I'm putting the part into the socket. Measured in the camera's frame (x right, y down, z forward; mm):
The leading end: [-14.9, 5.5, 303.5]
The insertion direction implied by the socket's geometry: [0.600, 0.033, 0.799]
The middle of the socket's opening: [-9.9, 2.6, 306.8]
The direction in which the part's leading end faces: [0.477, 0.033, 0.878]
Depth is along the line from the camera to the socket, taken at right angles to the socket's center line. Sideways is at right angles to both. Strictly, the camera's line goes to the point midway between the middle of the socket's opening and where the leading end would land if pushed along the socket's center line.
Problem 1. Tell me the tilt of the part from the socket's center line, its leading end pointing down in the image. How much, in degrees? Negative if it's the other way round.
0

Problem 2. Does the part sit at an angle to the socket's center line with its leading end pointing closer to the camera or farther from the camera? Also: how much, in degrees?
8 deg farther

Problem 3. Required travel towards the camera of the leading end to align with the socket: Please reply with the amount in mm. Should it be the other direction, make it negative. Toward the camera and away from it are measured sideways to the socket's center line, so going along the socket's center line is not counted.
2

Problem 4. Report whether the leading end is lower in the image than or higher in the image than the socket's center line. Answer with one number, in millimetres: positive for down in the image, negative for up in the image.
3
